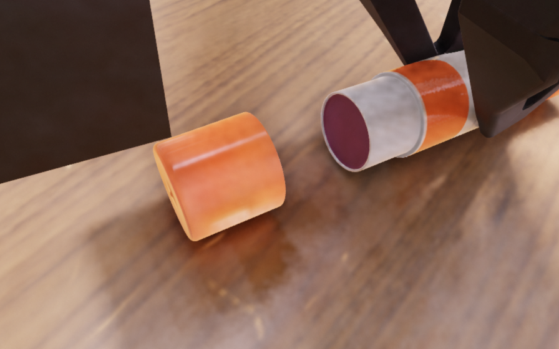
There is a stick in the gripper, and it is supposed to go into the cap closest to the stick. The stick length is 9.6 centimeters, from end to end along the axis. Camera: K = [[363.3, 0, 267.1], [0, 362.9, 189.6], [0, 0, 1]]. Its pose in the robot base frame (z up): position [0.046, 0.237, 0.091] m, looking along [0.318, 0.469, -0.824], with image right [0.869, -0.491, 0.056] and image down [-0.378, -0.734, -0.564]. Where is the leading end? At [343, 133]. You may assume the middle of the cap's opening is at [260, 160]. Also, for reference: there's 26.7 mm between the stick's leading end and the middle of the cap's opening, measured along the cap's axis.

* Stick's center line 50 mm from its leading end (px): [465, 89]
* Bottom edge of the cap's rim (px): [277, 203]
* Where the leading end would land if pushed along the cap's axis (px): [263, 164]

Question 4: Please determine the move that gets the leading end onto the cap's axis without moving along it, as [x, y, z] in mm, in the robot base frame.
[0.0, 1.7, -0.3]

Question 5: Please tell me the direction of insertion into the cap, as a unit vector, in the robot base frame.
[-1.00, 0.02, 0.00]

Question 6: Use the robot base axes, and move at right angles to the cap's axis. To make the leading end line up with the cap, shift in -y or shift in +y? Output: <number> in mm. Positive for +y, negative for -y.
2

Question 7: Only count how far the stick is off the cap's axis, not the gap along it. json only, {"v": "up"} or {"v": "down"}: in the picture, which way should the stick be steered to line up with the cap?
{"v": "up"}

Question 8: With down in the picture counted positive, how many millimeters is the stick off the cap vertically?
1 mm

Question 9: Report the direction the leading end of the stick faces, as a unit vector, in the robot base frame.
[-1.00, 0.04, 0.01]

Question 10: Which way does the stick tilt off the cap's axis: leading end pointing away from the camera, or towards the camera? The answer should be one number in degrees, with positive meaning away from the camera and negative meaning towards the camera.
0

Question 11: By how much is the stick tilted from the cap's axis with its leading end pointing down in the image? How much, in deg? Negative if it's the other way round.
-1

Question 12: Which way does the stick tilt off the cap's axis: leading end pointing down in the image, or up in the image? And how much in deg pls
Up, 1°
